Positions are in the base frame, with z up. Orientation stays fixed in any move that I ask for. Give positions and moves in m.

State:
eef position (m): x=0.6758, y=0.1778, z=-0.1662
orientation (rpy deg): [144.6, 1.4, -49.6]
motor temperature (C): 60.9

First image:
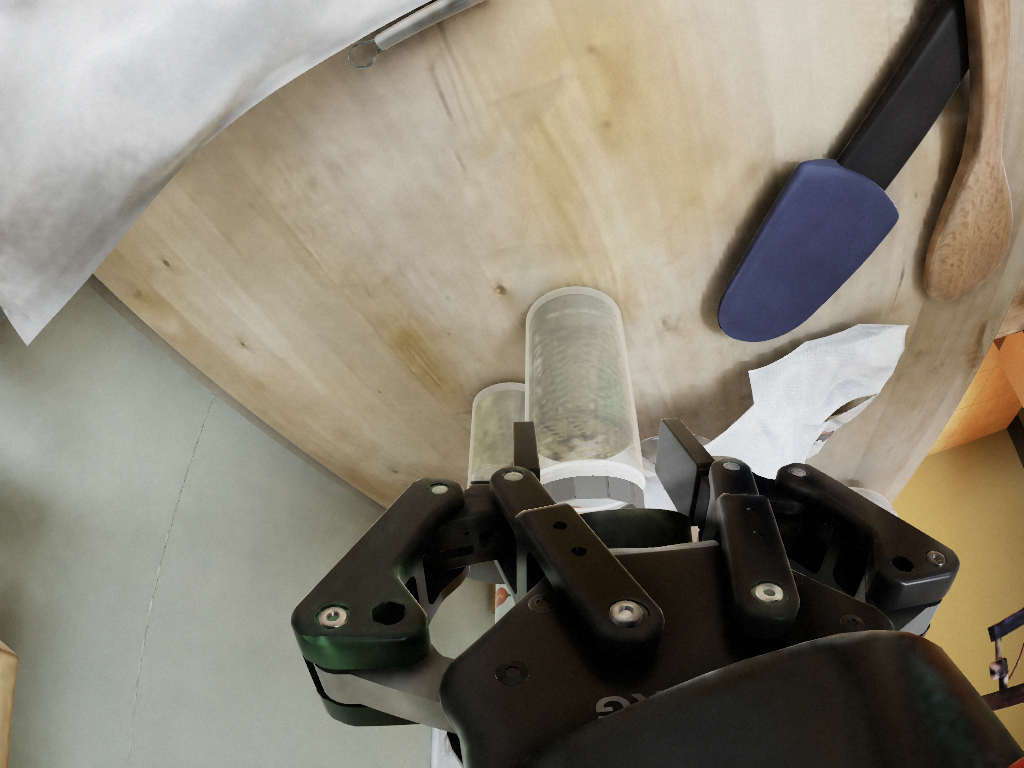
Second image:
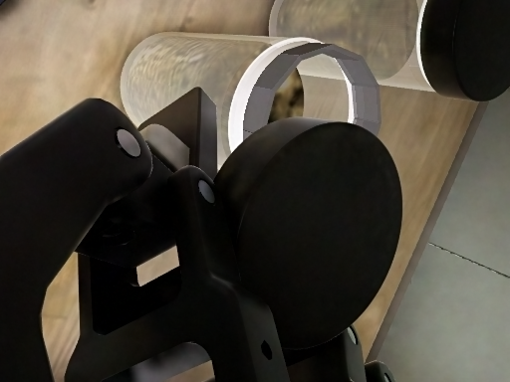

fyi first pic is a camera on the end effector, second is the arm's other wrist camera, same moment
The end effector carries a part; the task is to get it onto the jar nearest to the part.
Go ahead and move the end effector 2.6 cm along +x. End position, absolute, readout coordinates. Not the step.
x=0.7018, y=0.1778, z=-0.1662
